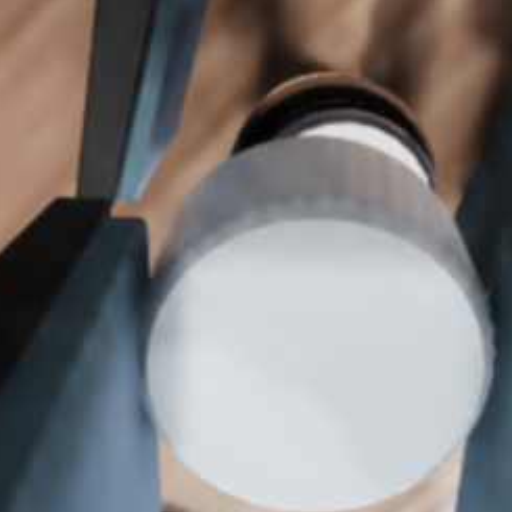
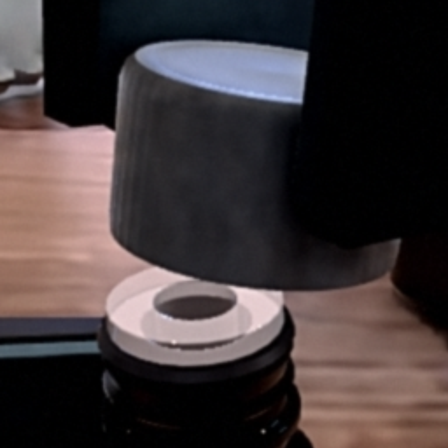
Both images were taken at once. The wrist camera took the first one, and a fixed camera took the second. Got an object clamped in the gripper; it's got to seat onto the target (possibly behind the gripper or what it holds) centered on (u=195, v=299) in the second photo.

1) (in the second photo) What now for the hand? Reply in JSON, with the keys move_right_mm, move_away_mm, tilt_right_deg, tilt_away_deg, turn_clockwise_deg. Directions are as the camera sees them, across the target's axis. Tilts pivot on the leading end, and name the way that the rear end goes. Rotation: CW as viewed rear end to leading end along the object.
{"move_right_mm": -6.0, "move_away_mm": -1.1, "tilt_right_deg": -8, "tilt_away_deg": -7, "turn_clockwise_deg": 0}
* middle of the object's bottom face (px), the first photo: (311,285)
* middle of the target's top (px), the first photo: (343,216)
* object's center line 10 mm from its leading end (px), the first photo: (313,338)
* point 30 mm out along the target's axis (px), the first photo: (375,301)
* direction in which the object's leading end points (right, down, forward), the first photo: [0.01, -0.47, 0.88]
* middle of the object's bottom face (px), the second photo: (255,239)
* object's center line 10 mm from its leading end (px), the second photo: (266,136)
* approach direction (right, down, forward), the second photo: [-0.03, 0.85, 0.53]
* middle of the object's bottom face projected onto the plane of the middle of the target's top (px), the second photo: (257,291)
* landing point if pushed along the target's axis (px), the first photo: (309,270)
